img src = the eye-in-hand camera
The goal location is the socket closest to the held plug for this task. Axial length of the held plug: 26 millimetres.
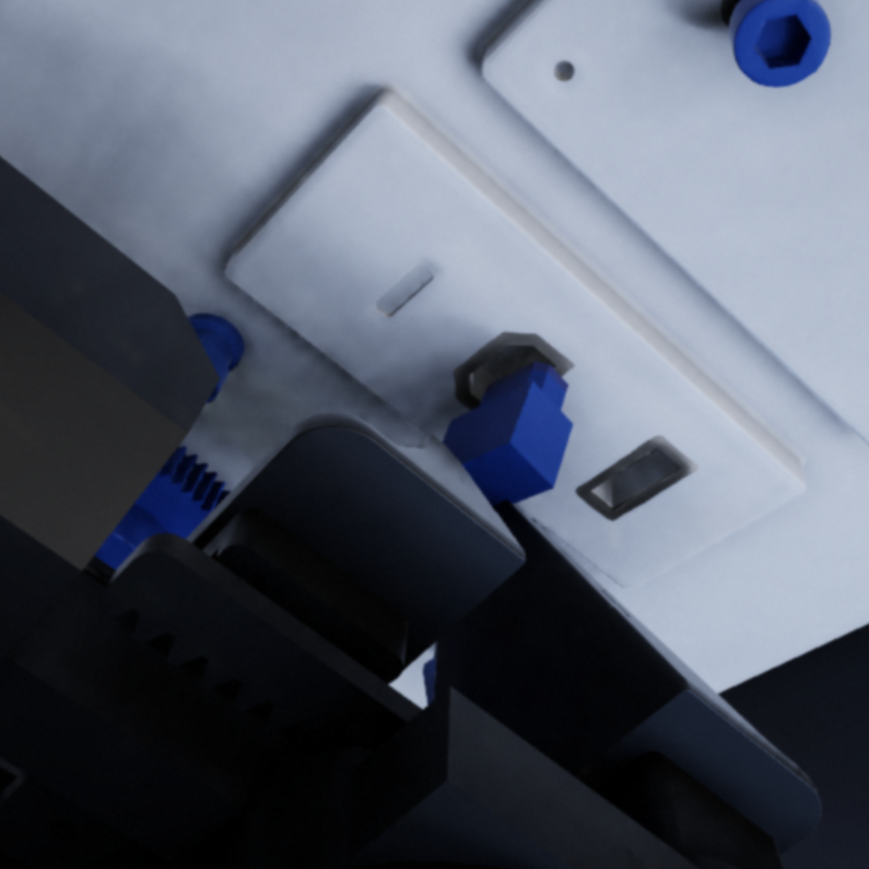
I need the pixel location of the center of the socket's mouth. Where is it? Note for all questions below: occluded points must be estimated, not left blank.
[505, 375]
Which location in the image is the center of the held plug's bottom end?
[523, 386]
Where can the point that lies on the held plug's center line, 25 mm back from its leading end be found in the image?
[490, 478]
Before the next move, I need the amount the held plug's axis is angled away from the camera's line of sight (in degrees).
44°
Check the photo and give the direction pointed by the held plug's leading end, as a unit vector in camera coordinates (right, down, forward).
[0.28, -0.61, 0.74]
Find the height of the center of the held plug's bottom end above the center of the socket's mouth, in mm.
2.9 mm
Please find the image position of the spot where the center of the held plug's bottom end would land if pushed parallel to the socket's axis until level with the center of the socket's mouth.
[525, 377]
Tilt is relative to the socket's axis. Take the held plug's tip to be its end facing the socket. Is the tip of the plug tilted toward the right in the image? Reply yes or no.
yes
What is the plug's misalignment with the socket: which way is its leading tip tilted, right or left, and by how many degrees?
Right, 8 degrees
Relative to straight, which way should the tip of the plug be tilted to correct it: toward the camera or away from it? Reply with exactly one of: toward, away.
away
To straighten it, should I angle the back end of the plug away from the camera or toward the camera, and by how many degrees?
Toward the camera, 6 degrees
